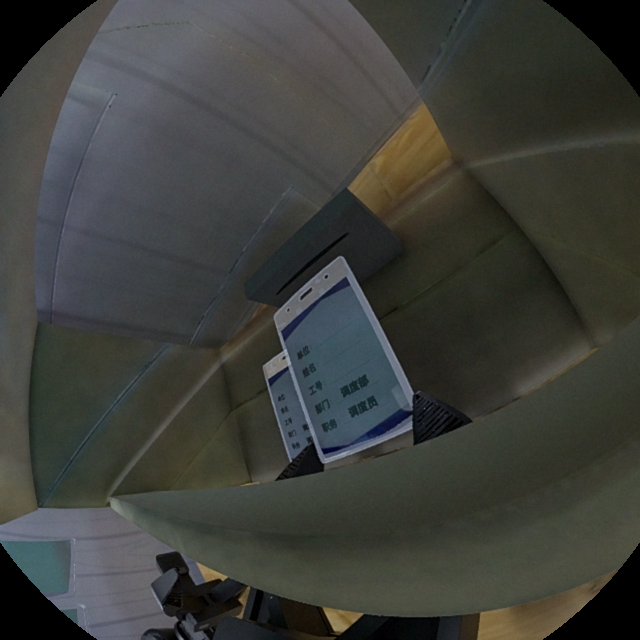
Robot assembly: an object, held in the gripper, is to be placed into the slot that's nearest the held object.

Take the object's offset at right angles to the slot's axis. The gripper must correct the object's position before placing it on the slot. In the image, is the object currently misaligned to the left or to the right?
To the left

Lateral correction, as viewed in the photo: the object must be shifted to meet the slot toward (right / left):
Right

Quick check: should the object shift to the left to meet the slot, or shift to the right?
It should shift to the right.

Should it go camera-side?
Yes.

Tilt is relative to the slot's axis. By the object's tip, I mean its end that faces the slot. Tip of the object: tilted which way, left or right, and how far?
2° to the left

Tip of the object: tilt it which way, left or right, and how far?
2° to the right

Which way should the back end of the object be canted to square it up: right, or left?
It should be canted left.

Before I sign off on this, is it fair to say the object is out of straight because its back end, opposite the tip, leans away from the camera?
No

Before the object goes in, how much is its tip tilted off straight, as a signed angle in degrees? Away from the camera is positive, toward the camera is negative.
+3°
